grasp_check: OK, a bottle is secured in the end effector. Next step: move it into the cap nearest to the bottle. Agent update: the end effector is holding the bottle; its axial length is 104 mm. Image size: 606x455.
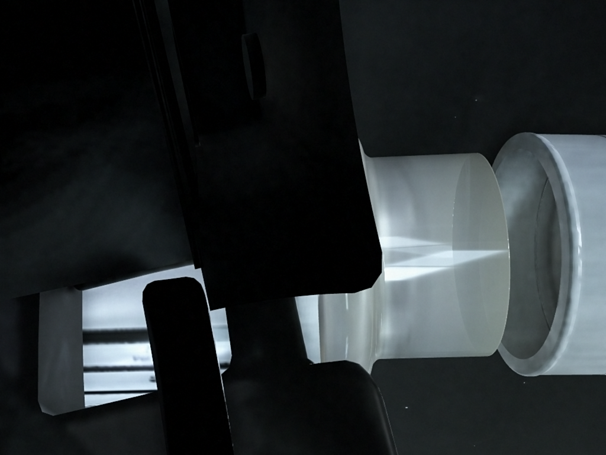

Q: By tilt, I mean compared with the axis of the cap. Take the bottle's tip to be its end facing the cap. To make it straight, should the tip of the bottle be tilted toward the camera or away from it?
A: The tip should be tilted 1.6° away from the camera.

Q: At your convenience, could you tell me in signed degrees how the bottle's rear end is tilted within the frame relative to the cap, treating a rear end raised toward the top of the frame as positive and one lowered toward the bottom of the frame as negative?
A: -2.4°

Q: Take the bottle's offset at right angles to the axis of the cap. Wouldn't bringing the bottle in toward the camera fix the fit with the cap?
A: Yes

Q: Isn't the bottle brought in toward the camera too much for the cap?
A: No

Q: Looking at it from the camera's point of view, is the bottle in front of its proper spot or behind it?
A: behind
